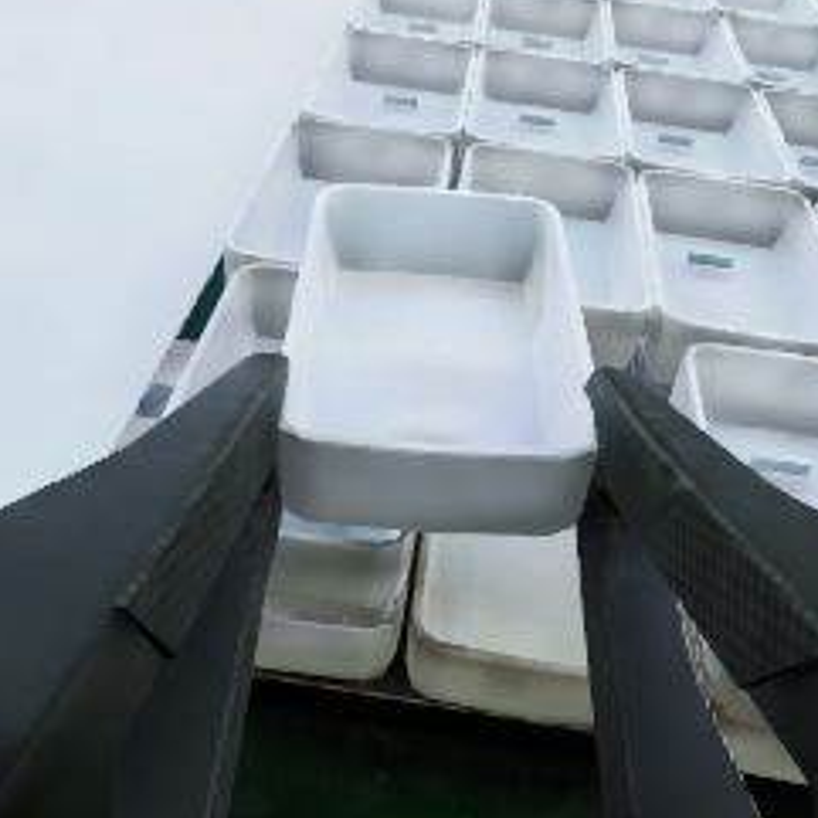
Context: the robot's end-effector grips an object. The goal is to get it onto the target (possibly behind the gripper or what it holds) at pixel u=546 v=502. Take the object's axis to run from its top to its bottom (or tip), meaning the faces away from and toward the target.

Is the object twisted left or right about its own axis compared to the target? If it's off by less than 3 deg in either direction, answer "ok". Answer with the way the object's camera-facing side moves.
right
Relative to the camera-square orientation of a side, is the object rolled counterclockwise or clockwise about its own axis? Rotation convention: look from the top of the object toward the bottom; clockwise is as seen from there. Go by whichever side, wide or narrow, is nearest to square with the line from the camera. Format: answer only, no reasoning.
counterclockwise
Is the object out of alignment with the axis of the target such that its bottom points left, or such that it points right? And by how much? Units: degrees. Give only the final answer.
1.3 deg right
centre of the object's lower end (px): [428, 390]
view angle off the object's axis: 48.3 deg
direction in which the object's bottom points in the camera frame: [-0.08, 0.82, 0.57]
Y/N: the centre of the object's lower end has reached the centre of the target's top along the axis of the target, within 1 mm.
no
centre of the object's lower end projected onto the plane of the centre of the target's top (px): [414, 493]
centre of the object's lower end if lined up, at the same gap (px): [573, 402]
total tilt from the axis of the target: 1.4 deg
